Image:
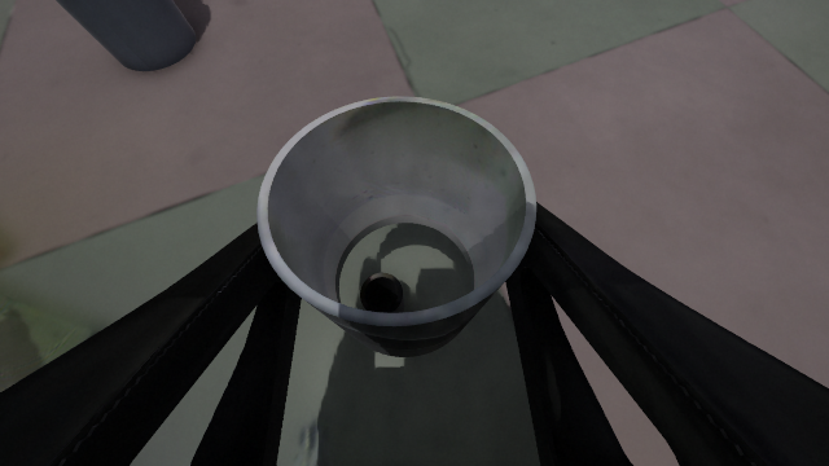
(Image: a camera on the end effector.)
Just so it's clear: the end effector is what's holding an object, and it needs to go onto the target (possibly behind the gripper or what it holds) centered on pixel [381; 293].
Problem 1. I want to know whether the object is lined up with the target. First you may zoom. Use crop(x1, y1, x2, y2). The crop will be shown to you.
crop(300, 180, 500, 380)
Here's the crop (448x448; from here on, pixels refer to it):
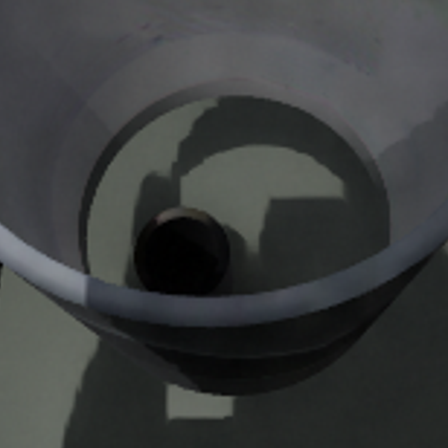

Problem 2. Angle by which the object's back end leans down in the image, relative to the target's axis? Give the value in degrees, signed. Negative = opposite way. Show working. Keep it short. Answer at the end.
Bottom at (236, 223)
50 mm back along its center line: (222, 60)
If it were straight, that would be at (224, 109)
The difference has a component of 49.7 px up in the image
At about 9.25 px/mm, that's 49.7 / 9.25 = 5.4 mm
Its back end leans asin(5.4 / 50) = 6° that way, so its bottom points down in the image
Answer: -6

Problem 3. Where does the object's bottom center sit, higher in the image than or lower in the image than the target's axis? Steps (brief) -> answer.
Bottom at (236, 223), target at (181, 252)
Gap along the axis ≈ 13.6 mm
Pushed straight on, it lands at (237, 239)
Its miss has a component of 13.9 px up in the image
Scale that way ≈ 5.3 px/mm
Offset = 13.9 / 5.3 = 2.6 mm
Answer: higher

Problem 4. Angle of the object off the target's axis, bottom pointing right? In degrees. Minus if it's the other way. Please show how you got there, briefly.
Bottom at (236, 223)
50 mm back along its center line: (222, 60)
If it were straight, that would be at (224, 109)
The difference has a component of 3.6 px left
At about 10.27 px/mm, that's 3.6 / 10.27 = 0.4 mm
Its back end leans asin(0.4 / 50) = 0° that way
Answer: 0

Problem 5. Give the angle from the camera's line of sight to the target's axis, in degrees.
12

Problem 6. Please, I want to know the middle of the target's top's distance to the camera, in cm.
12.2 cm

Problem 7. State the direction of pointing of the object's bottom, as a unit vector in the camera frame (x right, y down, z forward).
[0.00, 0.47, 0.88]
